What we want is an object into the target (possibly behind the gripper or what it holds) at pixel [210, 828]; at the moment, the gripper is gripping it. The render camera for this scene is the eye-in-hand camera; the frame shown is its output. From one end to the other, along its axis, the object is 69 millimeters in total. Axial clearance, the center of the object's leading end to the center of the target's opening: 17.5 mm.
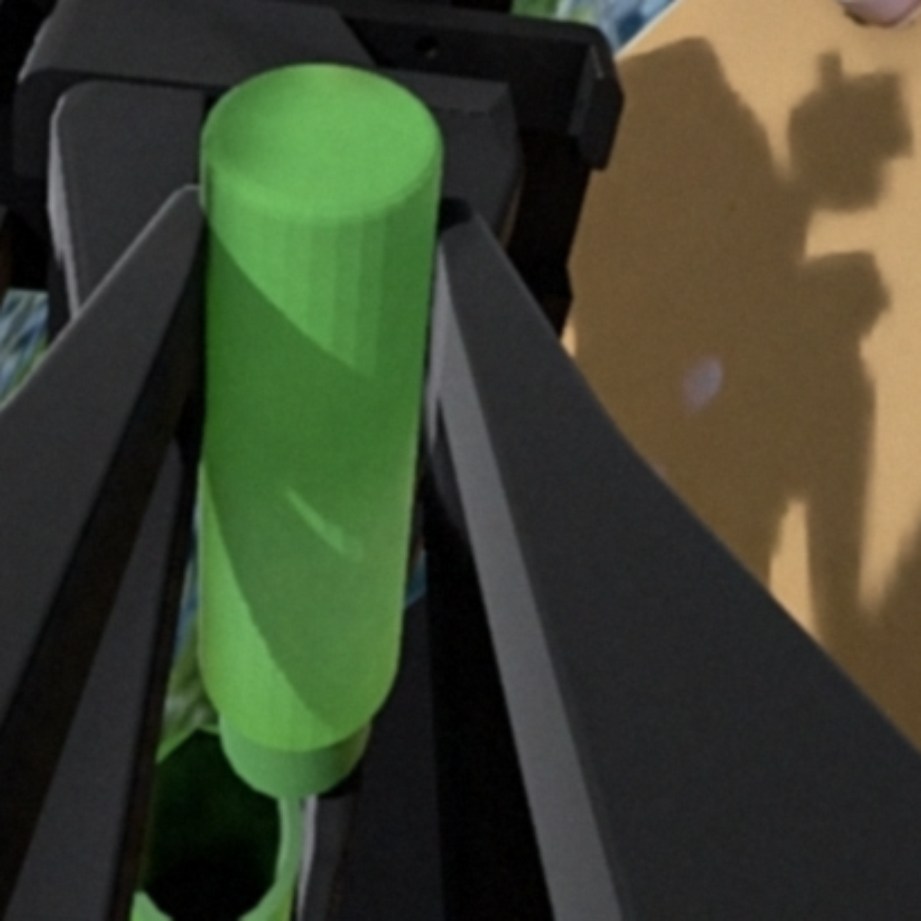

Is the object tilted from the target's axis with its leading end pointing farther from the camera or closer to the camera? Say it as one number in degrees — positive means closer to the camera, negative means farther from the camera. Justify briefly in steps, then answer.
Leading end at (295, 713)
50 mm back along its center line: (314, 312)
If it were straight, that would be at (360, 341)
The difference has a component of 23.1 px farther from the camera
At about 9.81 px/mm, that's 23.1 / 9.81 = 2.4 mm
Its tail end leans asin(2.4 / 50) = 3° that way, so its leading end points closer to the camera
So: 3
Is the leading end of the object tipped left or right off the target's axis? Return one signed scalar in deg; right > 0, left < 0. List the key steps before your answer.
Leading end at (295, 713)
50 mm back along its center line: (314, 312)
If it were straight, that would be at (360, 341)
The difference has a component of 49.7 px left
At about 12.09 px/mm, that's 49.7 / 12.09 = 4.1 mm
Its tail end leans asin(4.1 / 50) = 5° that way, so its leading end points right
So: 5
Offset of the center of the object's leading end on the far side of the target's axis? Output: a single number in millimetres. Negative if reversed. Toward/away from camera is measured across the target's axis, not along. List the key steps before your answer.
Leading end at (295, 713), target at (210, 828)
Gap along the axis ≈ 17.5 mm
Pushed straight in, it lands at (277, 816)
Its miss has a component of 23.1 px farther from the camera
Scale that way ≈ 11.65 px/mm
Offset = 23.1 / 11.65 = 2.0 mm
So: 2.0
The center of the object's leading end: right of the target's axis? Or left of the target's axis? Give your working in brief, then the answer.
Leading end at (295, 713), target at (210, 828)
Gap along the axis ≈ 17.5 mm
Pushed straight in, it lands at (277, 816)
Its miss has a component of 64.4 px right
Scale that way ≈ 9.73 px/mm
Offset = 64.4 / 9.73 = 6.6 mm
So: Right
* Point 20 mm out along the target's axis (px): (226, 709)
